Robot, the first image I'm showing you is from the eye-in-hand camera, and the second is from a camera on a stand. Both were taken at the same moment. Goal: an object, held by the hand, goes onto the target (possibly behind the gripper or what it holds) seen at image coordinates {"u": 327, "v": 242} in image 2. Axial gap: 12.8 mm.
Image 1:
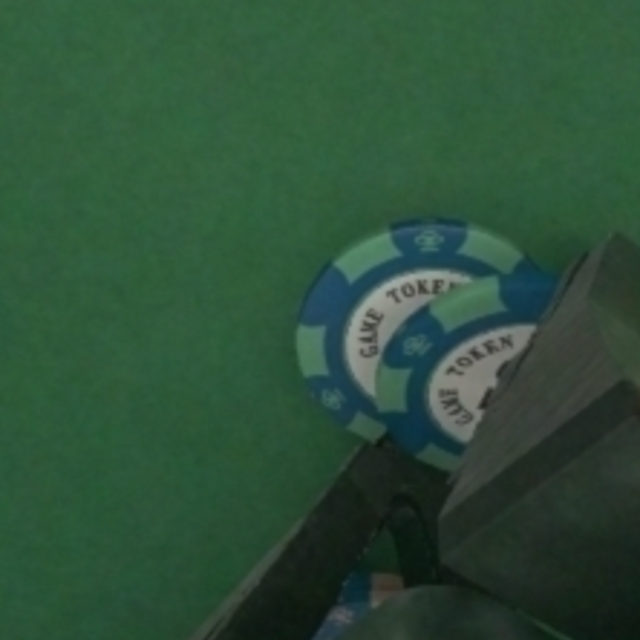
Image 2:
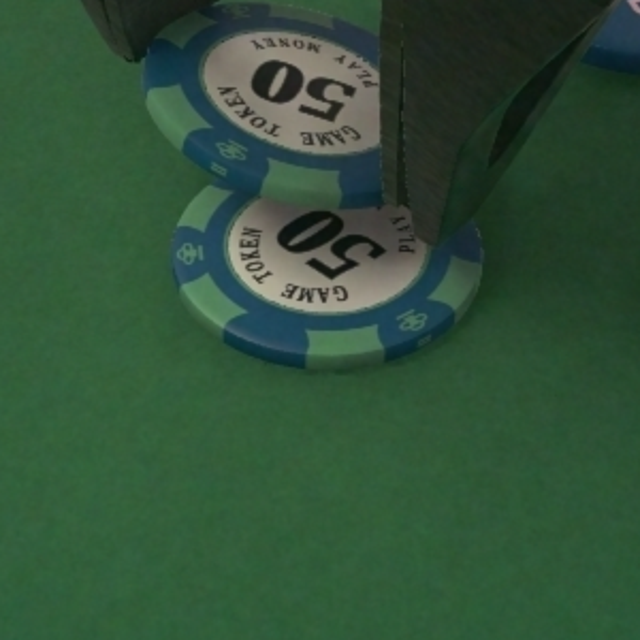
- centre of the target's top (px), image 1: [431, 345]
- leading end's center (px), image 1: [516, 373]
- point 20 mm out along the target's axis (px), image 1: [440, 423]
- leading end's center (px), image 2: [296, 110]
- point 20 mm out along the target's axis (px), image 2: [327, 119]
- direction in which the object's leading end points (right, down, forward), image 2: [-0.27, 0.74, 0.62]
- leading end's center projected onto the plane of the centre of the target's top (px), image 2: [297, 187]
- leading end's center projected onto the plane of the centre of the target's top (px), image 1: [506, 327]

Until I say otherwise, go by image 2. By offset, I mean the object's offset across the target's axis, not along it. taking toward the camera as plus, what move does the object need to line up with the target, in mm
+10.9 mm

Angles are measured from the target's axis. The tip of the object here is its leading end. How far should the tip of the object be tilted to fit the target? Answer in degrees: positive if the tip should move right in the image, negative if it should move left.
+14°

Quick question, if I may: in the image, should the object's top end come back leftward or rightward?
It should come back 14° leftward.

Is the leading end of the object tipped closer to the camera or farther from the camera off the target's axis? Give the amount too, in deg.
closer, 2 deg

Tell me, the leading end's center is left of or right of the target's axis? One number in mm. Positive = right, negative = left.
-3.8

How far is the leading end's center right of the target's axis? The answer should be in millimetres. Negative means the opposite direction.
-3.8
